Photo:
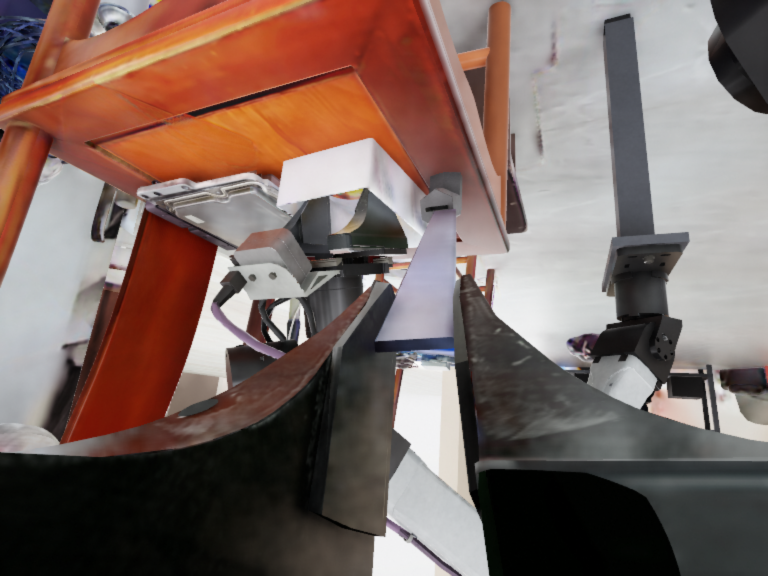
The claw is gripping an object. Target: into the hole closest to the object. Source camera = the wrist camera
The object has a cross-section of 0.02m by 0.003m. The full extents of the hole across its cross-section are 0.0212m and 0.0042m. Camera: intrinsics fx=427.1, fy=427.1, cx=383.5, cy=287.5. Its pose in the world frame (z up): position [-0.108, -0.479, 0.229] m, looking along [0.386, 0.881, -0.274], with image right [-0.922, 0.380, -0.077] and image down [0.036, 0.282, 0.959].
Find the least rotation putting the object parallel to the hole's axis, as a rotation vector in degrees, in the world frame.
[3, 6, 10]
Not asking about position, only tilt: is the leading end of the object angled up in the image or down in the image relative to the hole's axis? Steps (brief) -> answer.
Leading end at (444, 211)
50 mm back along its center line: (443, 218)
If it were straight, that would be at (429, 216)
The difference has a component of 1.9 px down in the image
At about 1.29 px/mm, that's 1.9 / 1.29 = 1.5 mm
Its tail end leans asin(1.5 / 50) = 2° that way, so its leading end points up in the image
Answer: Up
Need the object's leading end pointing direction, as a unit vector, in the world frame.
[0.21, 0.82, -0.54]
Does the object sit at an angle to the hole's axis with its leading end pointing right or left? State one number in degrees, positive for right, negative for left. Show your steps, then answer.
Leading end at (444, 211)
50 mm back along its center line: (443, 218)
If it were straight, that would be at (429, 216)
The difference has a component of 13.3 px right
At about 1.24 px/mm, that's 13.3 / 1.24 = 10.7 mm
Its tail end leans asin(10.7 / 50) = 12° that way, so its leading end points left
Answer: -12
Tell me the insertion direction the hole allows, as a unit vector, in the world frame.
[0.00, 0.87, -0.50]
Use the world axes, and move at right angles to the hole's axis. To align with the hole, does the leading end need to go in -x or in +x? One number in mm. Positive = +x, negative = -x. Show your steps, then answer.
Move right ≈ -8.2 mm, along [-0.99, 0.07, 0.11]
Move down in the image ≈ -2.3 mm, along [0.13, 0.50, 0.86]
x: -8.2 × -0.99 + -2.3 × 0.13 = 7.8 mm
Answer: 7.8
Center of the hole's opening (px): (436, 208)
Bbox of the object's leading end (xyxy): [433, 208, 456, 214]
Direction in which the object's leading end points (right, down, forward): [0.16, -0.28, 0.95]
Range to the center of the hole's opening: 39.5 cm
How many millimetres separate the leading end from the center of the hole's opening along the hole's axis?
Unclear from this far: roughly 0 to 7 mm. A closer look would settle it.
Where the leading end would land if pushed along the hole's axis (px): (445, 211)
